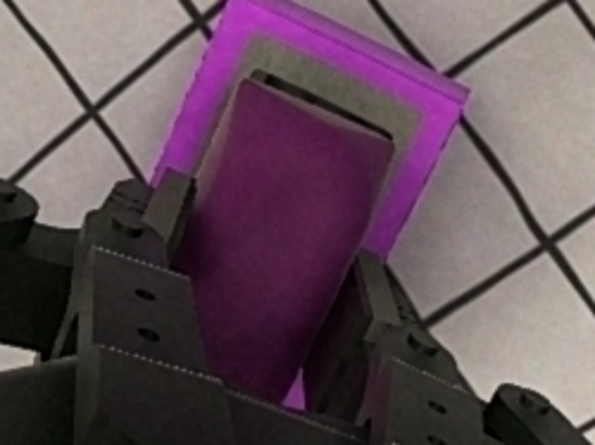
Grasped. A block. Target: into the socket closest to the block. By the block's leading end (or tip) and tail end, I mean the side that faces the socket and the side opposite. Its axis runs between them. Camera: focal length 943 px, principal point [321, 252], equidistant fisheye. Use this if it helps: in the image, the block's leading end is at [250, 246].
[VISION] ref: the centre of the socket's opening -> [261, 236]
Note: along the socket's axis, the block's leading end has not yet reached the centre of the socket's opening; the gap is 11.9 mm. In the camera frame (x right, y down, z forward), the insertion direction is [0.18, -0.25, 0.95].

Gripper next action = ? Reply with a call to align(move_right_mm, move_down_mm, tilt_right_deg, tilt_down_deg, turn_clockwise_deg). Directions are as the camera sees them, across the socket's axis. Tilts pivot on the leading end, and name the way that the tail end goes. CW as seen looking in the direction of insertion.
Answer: align(-0.5, 0.7, -16, 0, 1)

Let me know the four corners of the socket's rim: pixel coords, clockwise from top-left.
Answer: [255, 65], [398, 136], [269, 394], [140, 326]

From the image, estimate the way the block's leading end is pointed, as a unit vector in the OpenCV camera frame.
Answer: [-0.09, -0.25, 0.96]

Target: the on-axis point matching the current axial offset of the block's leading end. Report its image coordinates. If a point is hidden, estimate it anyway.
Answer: [247, 250]

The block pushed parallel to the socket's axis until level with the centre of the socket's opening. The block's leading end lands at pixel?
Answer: [264, 233]

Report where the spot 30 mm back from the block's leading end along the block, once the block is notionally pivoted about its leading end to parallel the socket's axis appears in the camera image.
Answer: [206, 289]
